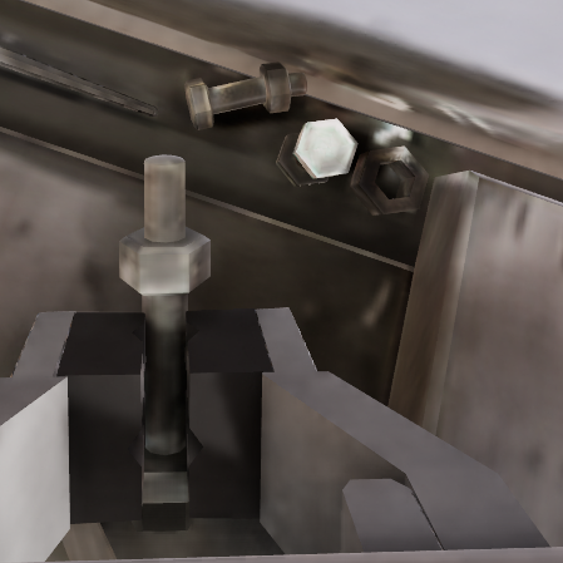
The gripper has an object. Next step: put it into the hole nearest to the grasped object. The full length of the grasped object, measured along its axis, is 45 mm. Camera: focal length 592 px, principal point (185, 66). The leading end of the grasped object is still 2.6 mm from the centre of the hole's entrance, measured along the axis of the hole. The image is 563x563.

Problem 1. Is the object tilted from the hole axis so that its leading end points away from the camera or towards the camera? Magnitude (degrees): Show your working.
If it were straight, the object would be seen about 42° from end-on
It's seen about 54° from end-on
Its rear end leans 54 - 42 = 12° away from the camera, so its leading end points towards the camera
Final answer: Towards, 12°

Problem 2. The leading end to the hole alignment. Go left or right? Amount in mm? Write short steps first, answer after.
Leading end at (165, 477), hole at (163, 491)
Gap along the axis ≈ 2.6 mm
Pushed straight in, it lands at (165, 492)
Its miss has a component of 2.2 px right
Scale that way ≈ 7.16 px/mm
Offset = 2.2 / 7.16 = 0.3 mm
Final answer: Left, 0.3 mm

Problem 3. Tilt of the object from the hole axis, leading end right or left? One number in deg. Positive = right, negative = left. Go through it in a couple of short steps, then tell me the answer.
Leading end at (165, 477)
30 mm back along its center line: (165, 263)
If it were straight, that would be at (164, 284)
The difference has a component of 0.2 px right
At about 7.56 px/mm, that's 0.2 / 7.56 = 0.0 mm
Its rear end leans asin(0.0 / 30) = 0° that way
Final answer: 0
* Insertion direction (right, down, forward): [-0.01, 0.98, 0.22]
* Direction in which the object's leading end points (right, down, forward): [0.00, 1.00, 0.03]
